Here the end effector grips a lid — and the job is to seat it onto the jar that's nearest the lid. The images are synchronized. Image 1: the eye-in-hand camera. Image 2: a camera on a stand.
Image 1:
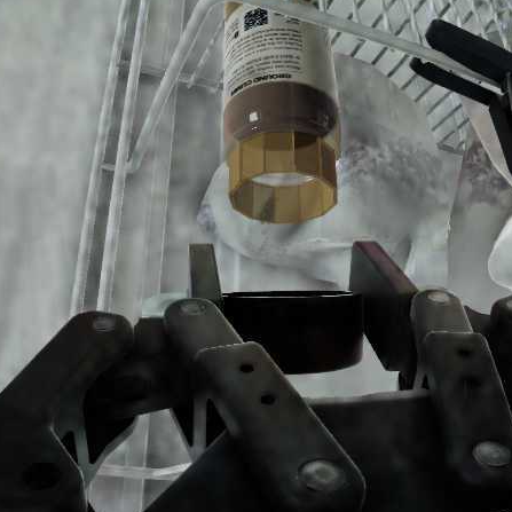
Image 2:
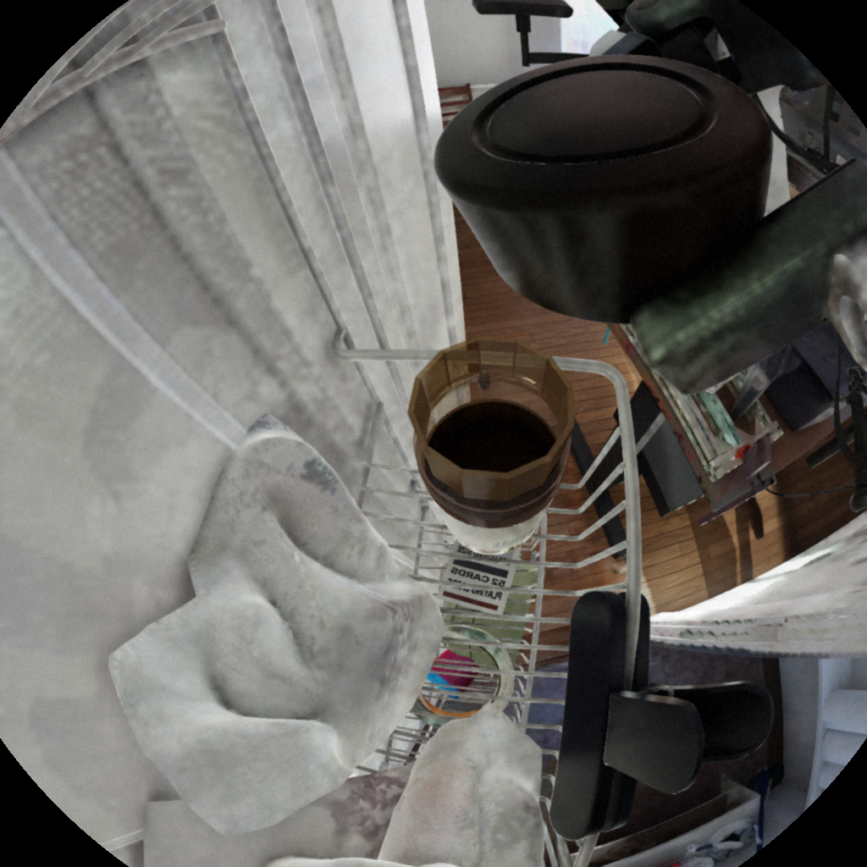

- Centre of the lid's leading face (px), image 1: x=286, y=293
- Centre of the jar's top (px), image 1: x=284, y=199
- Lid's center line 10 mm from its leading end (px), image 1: x=286, y=328
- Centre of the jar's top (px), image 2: x=492, y=399
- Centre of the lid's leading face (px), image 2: x=617, y=210
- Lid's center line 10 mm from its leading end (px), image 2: x=606, y=159
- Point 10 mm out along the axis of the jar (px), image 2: x=491, y=372
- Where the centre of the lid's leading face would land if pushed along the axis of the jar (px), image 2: x=577, y=371
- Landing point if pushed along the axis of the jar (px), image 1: x=284, y=164
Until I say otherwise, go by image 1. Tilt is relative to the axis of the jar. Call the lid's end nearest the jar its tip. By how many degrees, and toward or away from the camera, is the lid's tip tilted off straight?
23 degrees, toward the camera.
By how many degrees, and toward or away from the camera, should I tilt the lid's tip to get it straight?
23 degrees, away from the camera.
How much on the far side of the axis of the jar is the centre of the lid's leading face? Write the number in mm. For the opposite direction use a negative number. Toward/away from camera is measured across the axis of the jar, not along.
-22.2
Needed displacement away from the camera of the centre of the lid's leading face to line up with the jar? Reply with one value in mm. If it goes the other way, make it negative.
22.2
